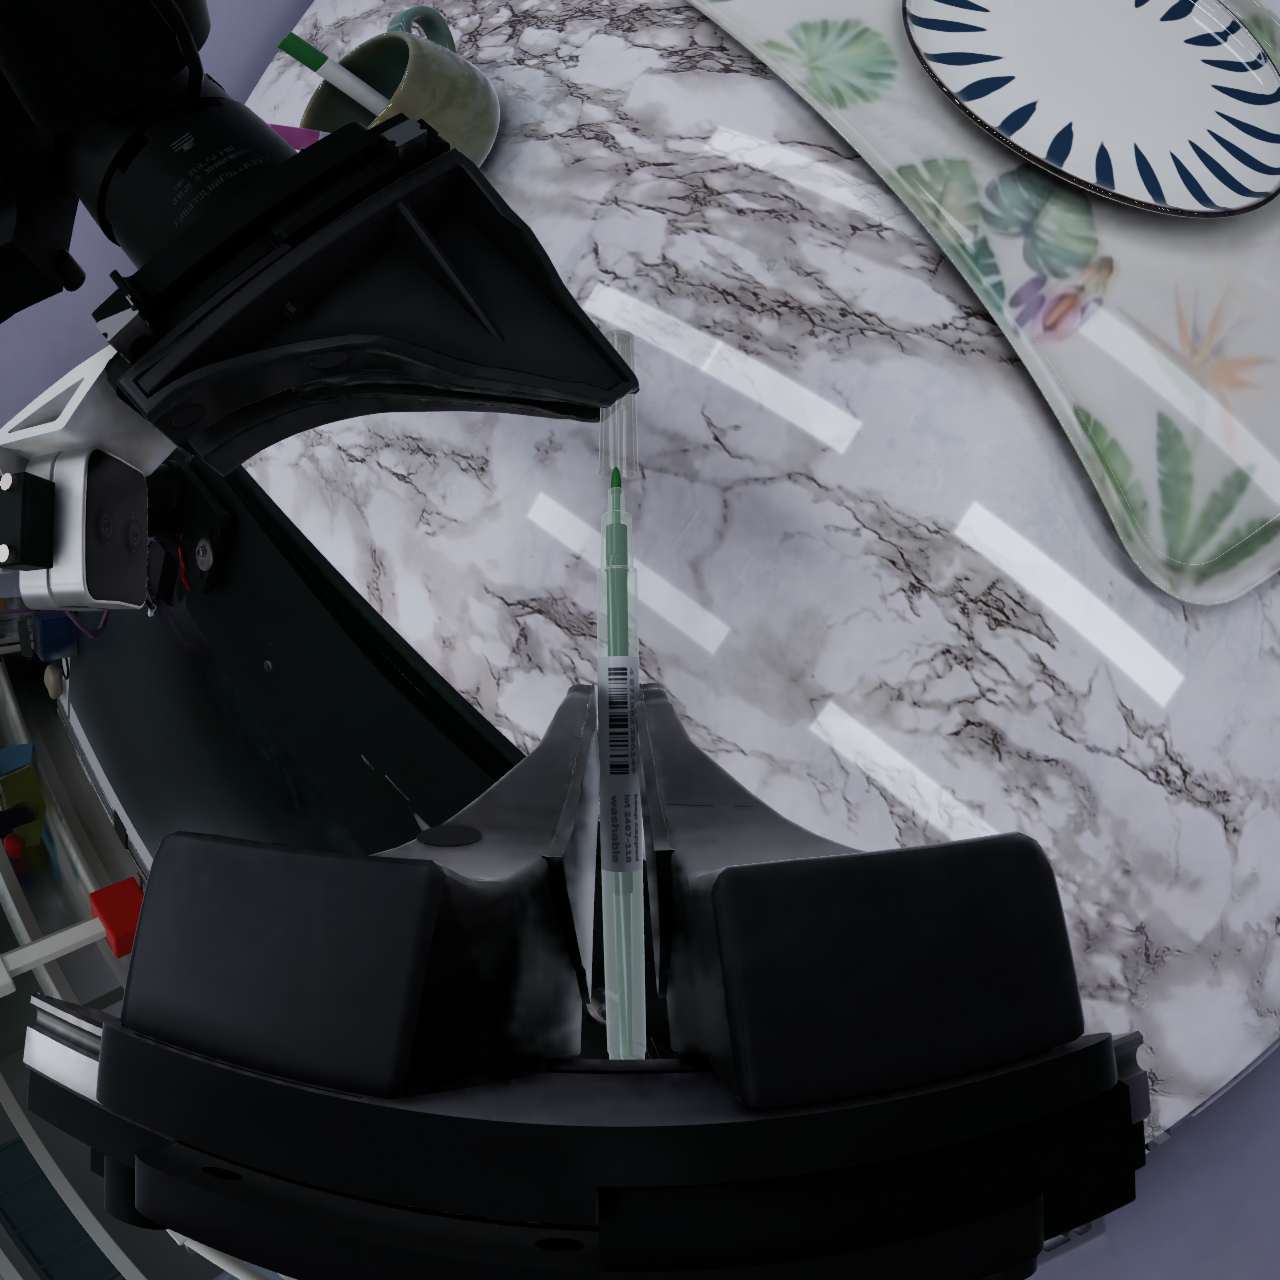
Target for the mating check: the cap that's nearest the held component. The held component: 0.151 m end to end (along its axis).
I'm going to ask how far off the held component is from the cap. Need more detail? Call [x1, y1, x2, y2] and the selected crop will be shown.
[540, 410, 680, 550]
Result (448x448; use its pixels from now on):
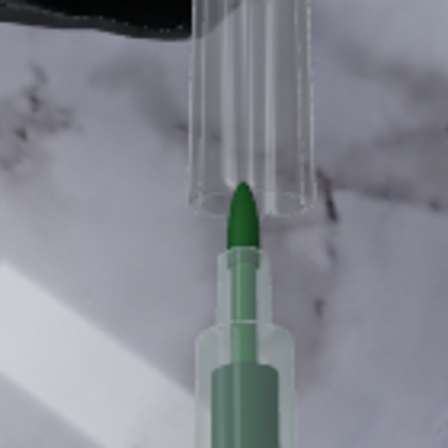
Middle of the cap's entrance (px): (251, 203)
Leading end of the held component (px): (243, 181)
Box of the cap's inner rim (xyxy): [200, 191, 302, 216]
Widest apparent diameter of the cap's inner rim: 103 px
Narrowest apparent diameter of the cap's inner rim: 25 px
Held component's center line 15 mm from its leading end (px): (244, 360)
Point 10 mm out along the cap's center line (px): (252, 321)

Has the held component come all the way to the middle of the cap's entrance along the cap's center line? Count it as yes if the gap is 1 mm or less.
Yes
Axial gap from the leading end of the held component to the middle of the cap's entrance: 0.2 mm
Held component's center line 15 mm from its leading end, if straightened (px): (245, 367)
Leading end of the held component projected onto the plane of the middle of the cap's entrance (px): (243, 179)

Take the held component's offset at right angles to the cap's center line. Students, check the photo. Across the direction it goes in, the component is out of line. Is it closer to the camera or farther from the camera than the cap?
Closer

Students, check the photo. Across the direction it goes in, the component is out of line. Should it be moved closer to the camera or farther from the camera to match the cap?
Farther
